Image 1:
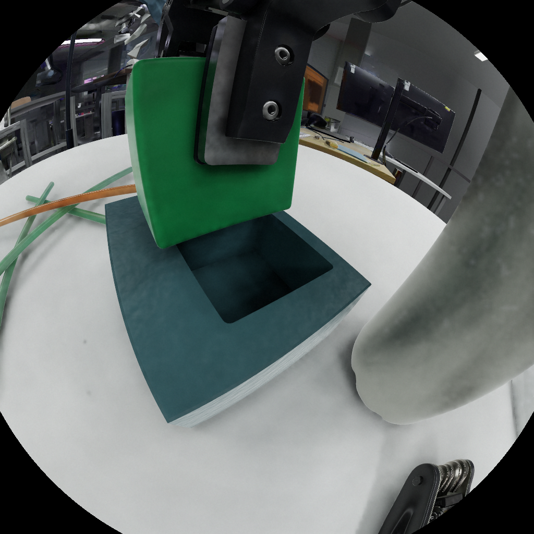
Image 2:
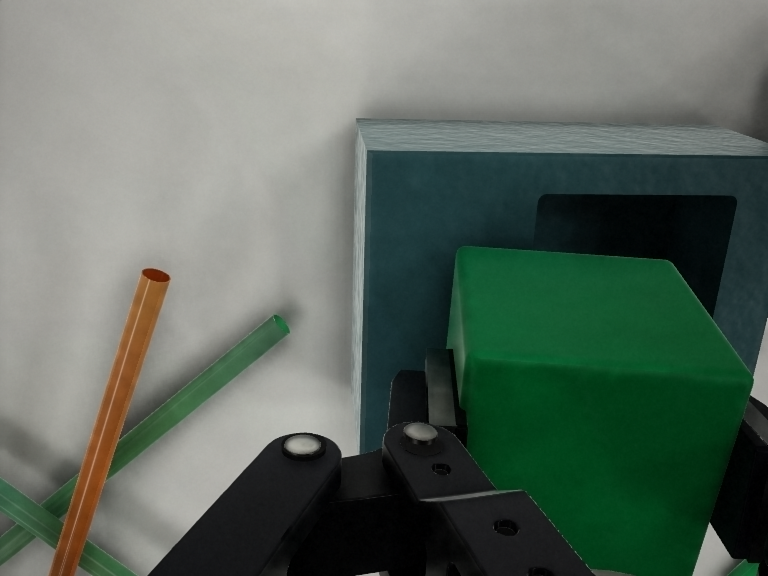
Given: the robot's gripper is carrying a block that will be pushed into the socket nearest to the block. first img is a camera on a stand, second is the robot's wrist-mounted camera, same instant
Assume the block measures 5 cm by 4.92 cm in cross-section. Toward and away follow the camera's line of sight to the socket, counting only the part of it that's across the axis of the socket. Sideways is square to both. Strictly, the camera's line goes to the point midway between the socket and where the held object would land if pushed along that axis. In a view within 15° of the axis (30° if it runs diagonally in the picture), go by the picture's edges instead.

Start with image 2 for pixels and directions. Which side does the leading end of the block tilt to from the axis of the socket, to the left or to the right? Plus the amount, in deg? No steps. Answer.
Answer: 9 degrees right
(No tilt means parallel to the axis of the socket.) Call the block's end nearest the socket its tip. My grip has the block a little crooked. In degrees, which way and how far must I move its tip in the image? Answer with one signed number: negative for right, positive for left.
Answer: 9°
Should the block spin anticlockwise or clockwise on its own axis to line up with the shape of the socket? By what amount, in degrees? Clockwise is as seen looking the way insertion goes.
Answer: 1 degree anticlockwise
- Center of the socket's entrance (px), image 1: [250, 246]
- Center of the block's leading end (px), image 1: [205, 202]
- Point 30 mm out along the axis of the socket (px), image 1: [265, 174]
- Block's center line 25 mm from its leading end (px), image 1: [201, 141]
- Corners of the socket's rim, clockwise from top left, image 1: [167, 228], [262, 206], [335, 267], [226, 325]
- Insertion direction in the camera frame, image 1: [-0.20, 0.70, 0.68]
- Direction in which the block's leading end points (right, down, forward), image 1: [-0.06, 0.76, 0.65]
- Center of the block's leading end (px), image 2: [548, 344]
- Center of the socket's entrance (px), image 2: [624, 292]
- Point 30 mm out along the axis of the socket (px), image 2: [677, 344]
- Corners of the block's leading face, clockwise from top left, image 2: [456, 243], [672, 257], [629, 435], [438, 421]
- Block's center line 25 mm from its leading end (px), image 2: [565, 404]
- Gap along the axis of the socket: 10 mm
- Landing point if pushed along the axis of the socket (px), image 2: [536, 326]
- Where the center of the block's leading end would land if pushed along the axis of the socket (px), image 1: [204, 223]
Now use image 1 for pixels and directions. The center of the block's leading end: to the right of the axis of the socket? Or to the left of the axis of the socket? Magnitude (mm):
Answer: 20 mm left
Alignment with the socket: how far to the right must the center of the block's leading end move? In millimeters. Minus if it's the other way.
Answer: 20
